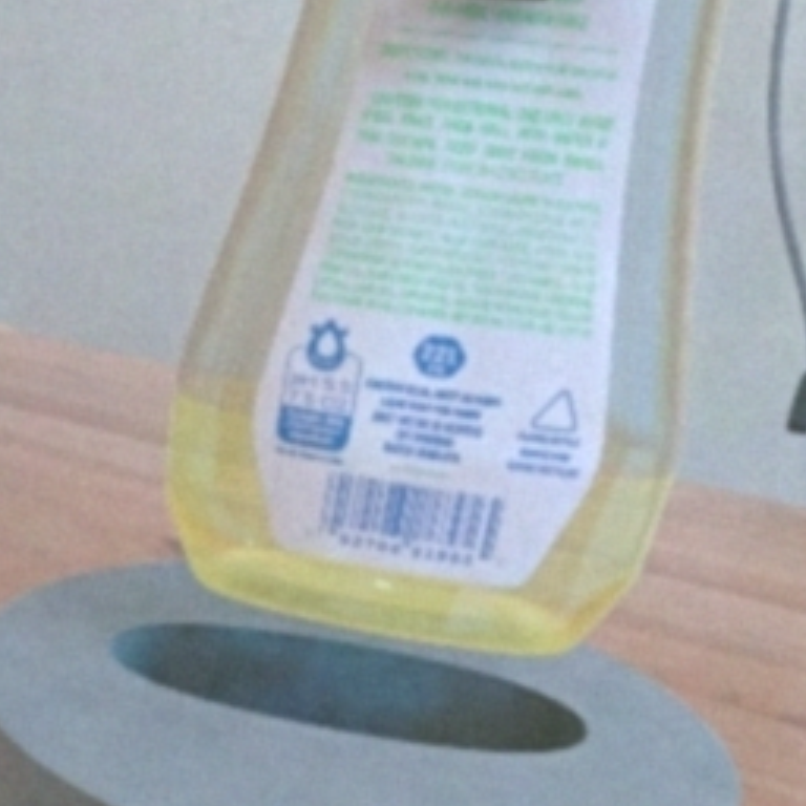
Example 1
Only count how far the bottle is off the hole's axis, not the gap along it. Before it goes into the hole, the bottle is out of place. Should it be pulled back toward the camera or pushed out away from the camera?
Pulled back

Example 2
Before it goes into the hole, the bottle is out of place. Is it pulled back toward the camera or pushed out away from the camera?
Pushed out

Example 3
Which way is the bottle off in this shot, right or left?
It's off to the right.
